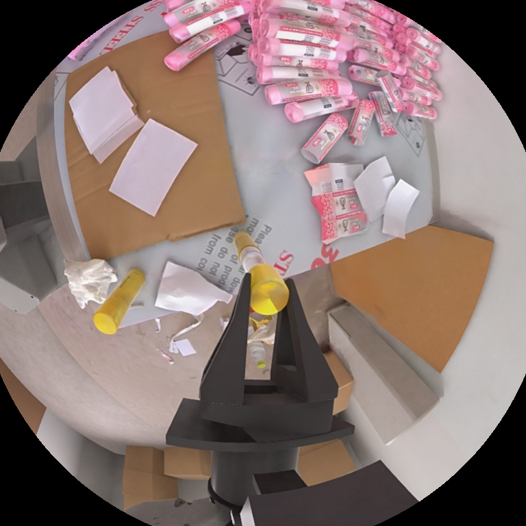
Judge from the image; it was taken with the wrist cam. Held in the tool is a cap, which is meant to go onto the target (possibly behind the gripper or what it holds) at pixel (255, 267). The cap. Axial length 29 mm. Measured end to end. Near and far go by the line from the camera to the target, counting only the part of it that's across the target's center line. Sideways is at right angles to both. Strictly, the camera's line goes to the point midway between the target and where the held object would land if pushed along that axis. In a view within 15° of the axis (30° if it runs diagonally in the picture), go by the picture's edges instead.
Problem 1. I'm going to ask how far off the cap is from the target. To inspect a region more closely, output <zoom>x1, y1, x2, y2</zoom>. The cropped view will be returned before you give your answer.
<zoom>200, 240, 300, 340</zoom>
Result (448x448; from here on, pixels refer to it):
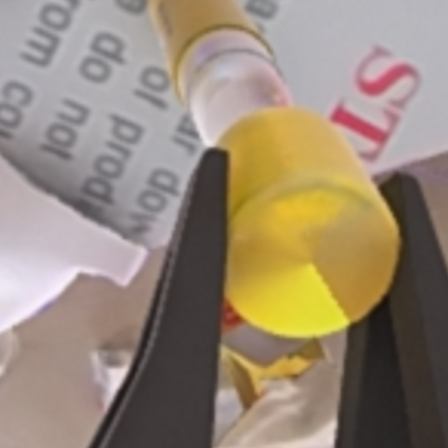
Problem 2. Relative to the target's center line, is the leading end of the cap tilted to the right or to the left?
Right
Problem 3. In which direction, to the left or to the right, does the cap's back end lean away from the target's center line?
Left
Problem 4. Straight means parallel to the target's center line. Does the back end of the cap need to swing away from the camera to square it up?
Yes
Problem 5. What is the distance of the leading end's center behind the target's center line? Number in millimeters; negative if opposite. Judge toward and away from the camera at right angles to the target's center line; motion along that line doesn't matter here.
-3.7
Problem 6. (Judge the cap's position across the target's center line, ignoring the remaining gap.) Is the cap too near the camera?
Yes
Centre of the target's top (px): [248, 122]
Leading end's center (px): [280, 179]
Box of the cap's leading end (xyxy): [204, 107, 355, 247]
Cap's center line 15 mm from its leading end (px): [295, 218]
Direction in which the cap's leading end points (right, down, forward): [-0.15, -0.32, 0.94]
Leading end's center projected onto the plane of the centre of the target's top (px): [243, 106]
